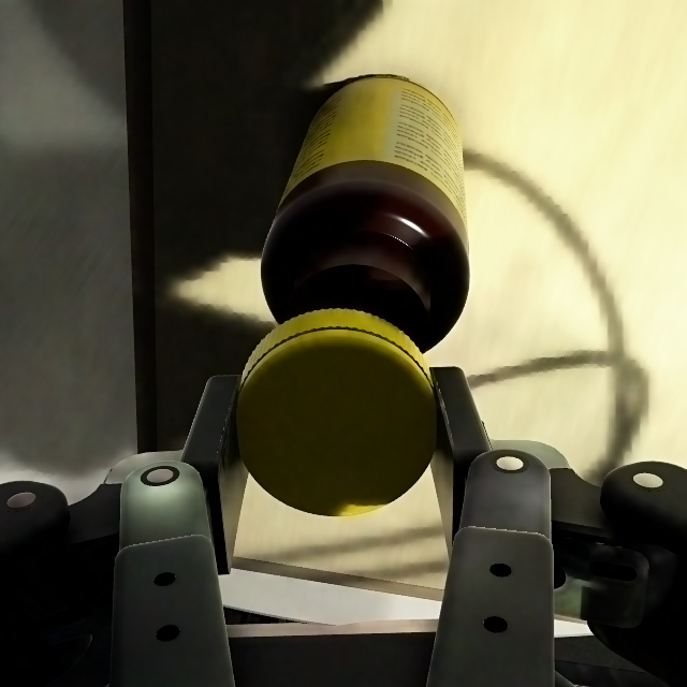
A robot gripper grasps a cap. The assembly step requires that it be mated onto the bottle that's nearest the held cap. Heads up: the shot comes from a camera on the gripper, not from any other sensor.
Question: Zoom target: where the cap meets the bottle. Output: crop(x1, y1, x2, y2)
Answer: crop(170, 210, 530, 570)
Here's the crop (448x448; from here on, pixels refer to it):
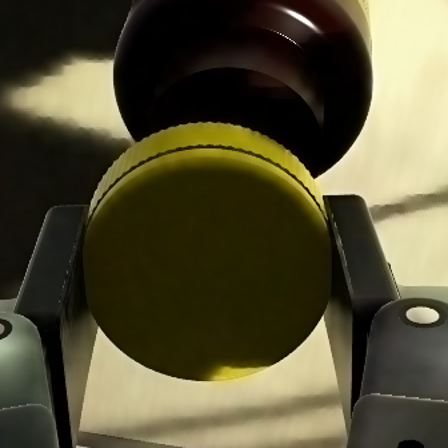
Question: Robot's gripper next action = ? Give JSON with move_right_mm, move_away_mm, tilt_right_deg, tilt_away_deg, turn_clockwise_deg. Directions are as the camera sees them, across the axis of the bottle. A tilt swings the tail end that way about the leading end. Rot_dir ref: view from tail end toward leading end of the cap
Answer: {"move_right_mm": 1.8, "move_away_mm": -6.3, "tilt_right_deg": -4, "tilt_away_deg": 13, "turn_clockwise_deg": 0}
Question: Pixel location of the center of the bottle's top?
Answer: (232, 147)
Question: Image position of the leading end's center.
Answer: (207, 234)
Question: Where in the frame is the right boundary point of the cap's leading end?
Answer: (326, 249)
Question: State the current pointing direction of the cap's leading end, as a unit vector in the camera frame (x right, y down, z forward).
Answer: [-0.01, -0.38, 0.92]
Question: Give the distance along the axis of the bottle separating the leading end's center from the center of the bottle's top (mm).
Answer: 17.7 mm
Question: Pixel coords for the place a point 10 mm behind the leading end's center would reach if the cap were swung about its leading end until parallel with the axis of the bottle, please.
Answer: (201, 273)
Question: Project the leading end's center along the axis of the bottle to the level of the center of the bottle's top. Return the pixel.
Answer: (217, 174)
